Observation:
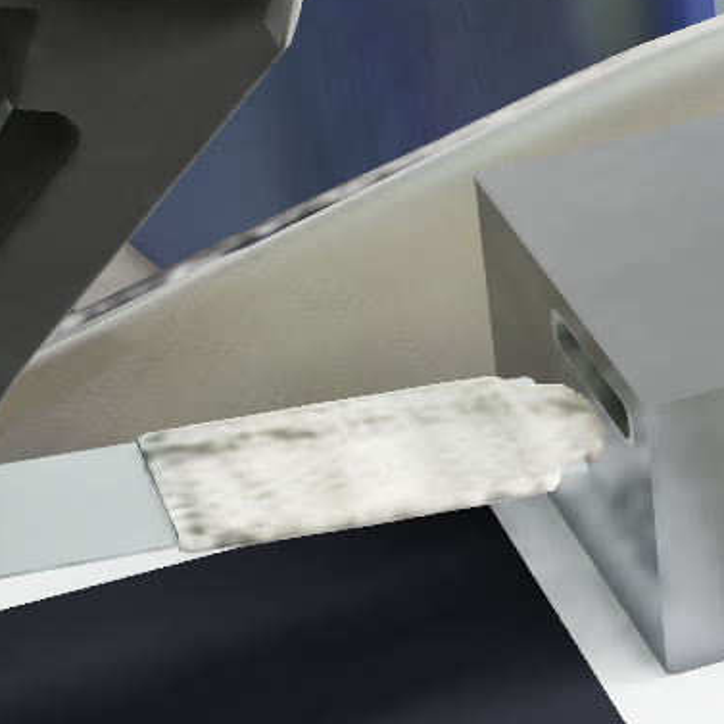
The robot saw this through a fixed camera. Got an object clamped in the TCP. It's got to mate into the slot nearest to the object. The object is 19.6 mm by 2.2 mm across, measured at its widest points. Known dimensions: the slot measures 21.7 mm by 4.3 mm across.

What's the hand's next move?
Tilt the object's tail end 5° toward the bottom of the picture and 4° away from the viewer, pivoting on its leading end. Roll it 3° anticlockwise, as seen from its tail end. Shift the object 4.3 mm toward the top of the picture and 7.0 mm away from the viewer. Then guide it straight in.
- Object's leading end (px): (595, 419)
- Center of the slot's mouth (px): (591, 375)
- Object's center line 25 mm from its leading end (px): (350, 461)
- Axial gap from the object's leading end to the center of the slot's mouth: 2.6 mm
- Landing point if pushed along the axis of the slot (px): (619, 413)
